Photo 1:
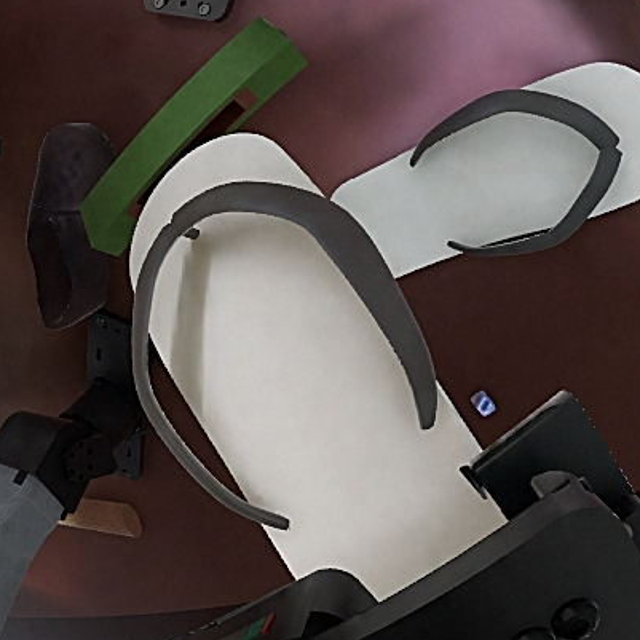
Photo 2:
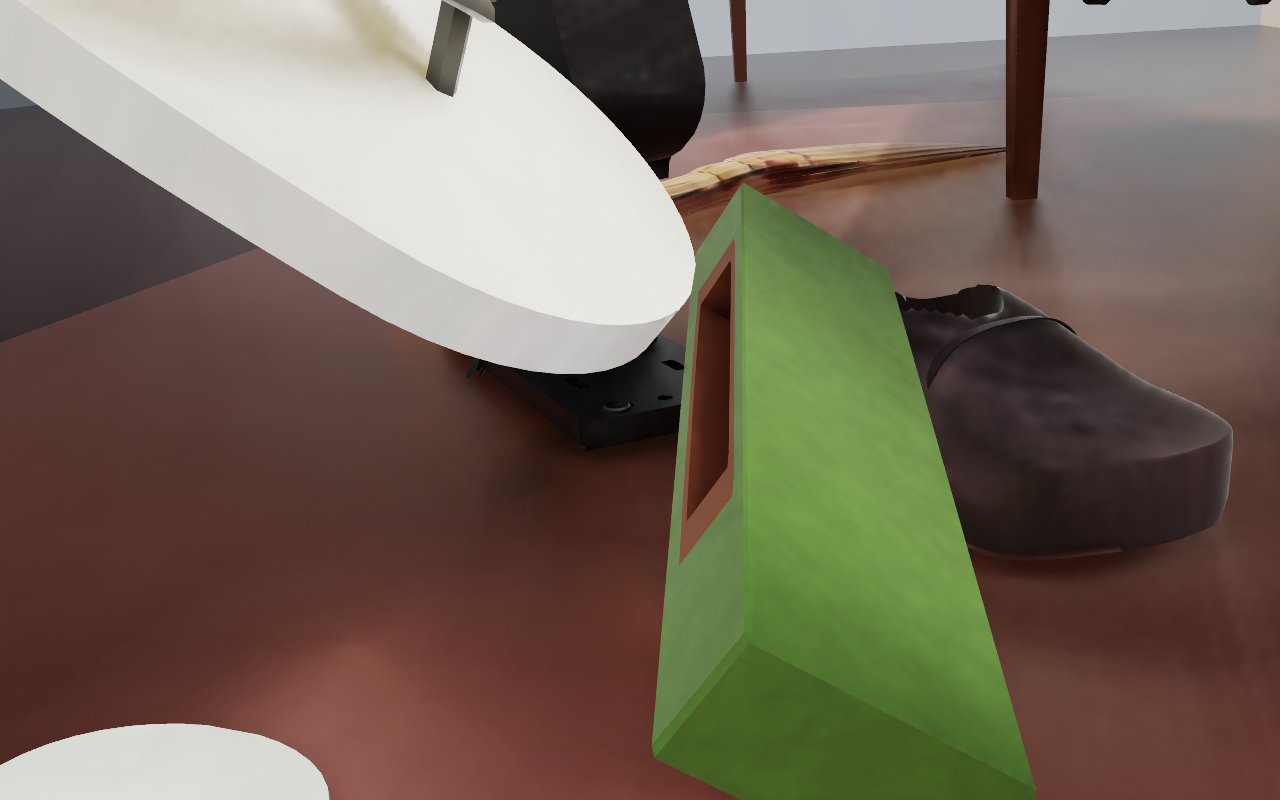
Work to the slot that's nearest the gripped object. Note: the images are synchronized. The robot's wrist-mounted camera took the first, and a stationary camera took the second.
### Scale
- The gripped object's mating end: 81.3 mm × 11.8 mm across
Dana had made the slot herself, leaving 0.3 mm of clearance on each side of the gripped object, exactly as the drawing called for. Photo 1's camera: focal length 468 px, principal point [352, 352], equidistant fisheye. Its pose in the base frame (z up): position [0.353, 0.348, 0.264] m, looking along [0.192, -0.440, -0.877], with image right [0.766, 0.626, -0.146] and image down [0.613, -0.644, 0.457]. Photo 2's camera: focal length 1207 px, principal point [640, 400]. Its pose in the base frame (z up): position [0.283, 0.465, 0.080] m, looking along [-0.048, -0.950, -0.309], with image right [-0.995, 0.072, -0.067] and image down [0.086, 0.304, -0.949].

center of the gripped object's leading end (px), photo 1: [178, 172]
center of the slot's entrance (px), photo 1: [188, 155]
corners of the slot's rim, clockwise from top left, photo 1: [233, 99], [246, 110], [150, 209], [135, 202]
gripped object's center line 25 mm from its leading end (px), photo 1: [192, 196]
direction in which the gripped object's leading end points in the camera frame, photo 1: [-0.53, -0.75, 0.40]
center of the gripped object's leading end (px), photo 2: [676, 297]
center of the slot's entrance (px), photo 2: [711, 371]
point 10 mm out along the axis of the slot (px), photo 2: [664, 345]
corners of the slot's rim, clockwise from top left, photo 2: [731, 258], [728, 465], [685, 524], [699, 305]
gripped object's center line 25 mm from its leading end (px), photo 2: [562, 223]
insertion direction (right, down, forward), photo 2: [0.86, 0.47, 0.19]
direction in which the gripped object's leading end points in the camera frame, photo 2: [0.82, 0.51, 0.24]
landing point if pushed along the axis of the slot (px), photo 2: [729, 327]
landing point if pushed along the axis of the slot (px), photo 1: [172, 161]

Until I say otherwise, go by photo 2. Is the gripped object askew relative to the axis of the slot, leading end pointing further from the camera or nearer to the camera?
further

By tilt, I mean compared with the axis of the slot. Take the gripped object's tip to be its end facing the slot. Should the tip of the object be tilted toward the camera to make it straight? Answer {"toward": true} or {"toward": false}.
{"toward": true}

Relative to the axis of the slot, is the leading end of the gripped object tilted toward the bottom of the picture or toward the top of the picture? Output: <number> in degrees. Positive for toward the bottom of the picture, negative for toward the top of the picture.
3

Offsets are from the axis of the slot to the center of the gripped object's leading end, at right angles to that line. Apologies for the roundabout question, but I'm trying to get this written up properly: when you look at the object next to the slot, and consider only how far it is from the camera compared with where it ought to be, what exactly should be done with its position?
Move it closer to the camera

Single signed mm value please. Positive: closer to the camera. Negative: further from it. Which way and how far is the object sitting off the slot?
-4.8

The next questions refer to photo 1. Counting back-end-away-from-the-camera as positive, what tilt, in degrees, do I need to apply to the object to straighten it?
5 degrees

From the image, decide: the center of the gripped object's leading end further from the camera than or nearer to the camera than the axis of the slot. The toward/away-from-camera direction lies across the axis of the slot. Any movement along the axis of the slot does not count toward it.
nearer

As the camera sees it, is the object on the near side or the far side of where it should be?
the near side
